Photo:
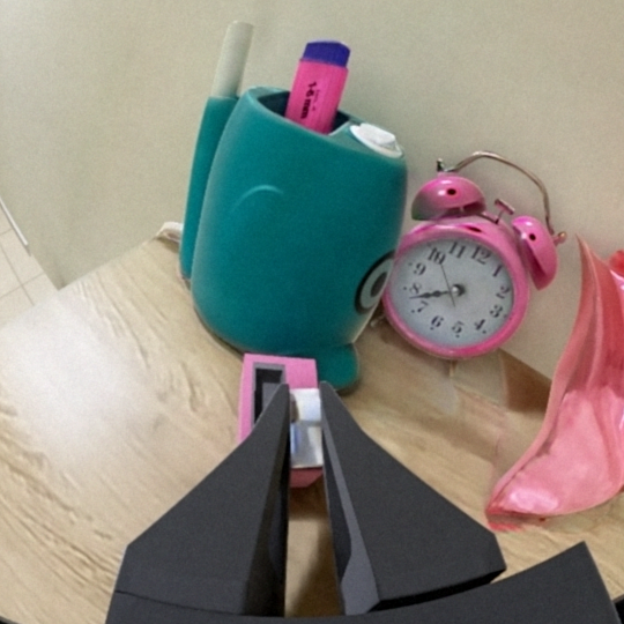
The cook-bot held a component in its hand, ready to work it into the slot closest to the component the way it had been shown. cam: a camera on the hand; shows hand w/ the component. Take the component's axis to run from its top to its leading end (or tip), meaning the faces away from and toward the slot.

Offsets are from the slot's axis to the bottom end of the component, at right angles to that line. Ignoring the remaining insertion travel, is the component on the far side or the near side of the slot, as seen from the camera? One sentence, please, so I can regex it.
It is on the near side.

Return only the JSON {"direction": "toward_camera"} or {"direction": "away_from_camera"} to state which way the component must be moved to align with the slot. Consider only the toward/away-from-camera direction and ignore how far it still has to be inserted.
{"direction": "away_from_camera"}

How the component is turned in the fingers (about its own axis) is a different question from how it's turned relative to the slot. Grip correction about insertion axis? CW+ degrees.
+2°

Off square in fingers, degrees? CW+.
-2°

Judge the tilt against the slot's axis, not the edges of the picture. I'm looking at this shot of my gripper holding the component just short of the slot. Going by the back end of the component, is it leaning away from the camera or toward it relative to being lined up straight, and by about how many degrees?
Toward the camera, 12°

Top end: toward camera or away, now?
toward

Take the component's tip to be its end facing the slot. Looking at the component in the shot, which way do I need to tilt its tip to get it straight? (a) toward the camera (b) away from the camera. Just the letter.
a

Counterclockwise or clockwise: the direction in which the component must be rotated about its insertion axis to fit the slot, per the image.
clockwise

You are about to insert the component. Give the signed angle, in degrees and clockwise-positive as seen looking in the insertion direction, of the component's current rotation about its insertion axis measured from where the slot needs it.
-2°

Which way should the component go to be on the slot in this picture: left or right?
left
